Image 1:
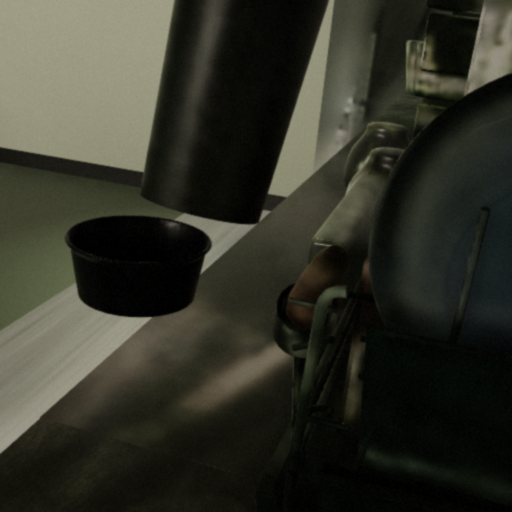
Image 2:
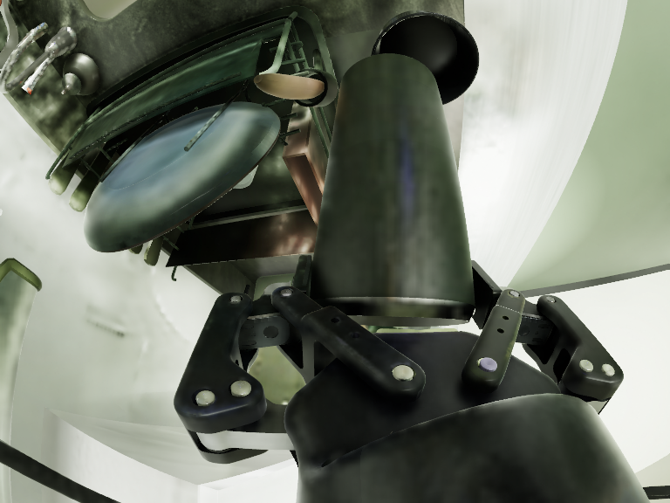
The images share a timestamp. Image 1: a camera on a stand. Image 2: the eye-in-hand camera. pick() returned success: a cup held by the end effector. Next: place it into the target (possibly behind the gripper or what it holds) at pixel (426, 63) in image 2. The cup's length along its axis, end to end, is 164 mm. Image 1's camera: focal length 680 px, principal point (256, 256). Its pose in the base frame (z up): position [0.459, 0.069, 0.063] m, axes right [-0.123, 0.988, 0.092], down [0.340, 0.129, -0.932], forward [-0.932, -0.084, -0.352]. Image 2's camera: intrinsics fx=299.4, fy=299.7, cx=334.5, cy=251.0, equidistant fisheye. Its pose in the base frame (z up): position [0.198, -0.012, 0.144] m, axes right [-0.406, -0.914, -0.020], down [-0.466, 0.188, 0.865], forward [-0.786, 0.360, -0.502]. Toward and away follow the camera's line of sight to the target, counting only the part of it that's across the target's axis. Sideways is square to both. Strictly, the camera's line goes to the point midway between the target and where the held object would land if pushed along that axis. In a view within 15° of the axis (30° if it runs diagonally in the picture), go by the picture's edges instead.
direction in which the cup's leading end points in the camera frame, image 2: [0.06, -0.95, 0.30]
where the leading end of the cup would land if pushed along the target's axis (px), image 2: (385, 78)
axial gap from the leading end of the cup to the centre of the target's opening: 22 mm
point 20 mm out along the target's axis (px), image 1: (140, 205)
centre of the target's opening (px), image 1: (139, 237)
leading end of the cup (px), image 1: (199, 207)
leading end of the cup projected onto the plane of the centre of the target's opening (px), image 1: (197, 243)
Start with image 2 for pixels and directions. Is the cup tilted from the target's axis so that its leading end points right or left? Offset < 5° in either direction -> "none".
right
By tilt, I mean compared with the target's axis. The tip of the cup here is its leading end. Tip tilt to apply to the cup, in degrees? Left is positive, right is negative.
+8°
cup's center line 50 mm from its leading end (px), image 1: (219, 123)
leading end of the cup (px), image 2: (388, 91)
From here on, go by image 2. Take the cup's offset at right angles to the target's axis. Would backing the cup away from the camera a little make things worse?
Yes
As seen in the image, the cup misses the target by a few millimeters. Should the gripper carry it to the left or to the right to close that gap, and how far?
To the right, 35 mm
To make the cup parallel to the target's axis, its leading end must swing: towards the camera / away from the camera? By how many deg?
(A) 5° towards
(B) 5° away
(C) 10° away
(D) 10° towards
C
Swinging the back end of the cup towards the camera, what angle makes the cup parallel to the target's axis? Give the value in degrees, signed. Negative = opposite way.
10
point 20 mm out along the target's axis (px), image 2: (432, 75)
